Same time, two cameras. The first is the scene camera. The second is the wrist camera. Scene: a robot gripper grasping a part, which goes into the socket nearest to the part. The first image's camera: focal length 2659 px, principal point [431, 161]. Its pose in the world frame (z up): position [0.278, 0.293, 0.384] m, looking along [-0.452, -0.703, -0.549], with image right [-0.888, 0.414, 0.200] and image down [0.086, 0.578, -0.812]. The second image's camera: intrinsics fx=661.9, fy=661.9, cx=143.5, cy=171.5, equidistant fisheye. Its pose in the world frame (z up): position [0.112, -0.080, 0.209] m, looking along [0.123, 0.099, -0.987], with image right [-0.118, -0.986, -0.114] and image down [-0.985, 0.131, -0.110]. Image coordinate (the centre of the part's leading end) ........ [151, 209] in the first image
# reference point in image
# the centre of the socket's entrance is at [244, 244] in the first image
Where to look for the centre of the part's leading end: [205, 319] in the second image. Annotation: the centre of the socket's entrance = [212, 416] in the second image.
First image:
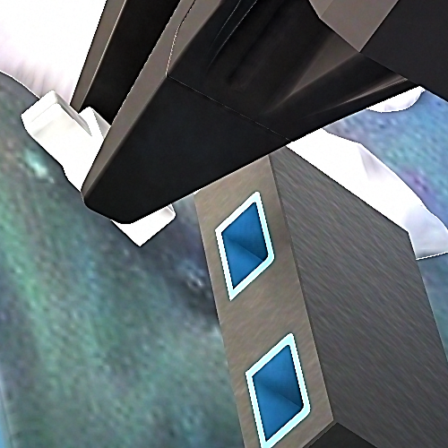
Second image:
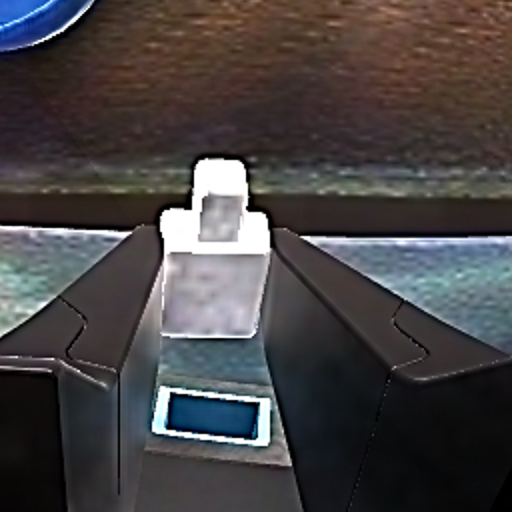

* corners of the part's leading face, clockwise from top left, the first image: [124, 201], [160, 172], [179, 218], [141, 248]
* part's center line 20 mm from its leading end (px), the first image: [83, 145]
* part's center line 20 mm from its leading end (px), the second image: [215, 237]
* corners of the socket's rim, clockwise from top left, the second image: [169, 392], [259, 402], [258, 440], [162, 429]
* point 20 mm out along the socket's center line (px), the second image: [224, 342]
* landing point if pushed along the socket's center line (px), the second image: [195, 402]
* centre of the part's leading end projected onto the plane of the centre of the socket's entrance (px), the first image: [236, 266]
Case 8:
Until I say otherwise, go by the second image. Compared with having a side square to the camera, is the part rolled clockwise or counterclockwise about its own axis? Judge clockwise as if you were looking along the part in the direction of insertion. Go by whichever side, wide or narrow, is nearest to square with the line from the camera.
counterclockwise
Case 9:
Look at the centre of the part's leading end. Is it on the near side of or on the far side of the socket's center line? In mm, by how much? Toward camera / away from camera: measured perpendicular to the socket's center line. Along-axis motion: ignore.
3.1 mm to the far side
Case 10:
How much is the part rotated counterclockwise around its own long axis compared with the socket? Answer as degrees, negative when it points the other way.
+7
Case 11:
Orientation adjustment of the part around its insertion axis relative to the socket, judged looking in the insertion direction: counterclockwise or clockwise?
clockwise
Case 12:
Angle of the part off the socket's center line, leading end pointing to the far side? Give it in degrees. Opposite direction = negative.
+9
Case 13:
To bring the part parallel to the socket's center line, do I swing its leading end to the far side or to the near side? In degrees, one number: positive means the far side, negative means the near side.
-9
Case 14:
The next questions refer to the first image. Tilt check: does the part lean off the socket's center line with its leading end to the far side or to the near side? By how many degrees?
4° to the far side
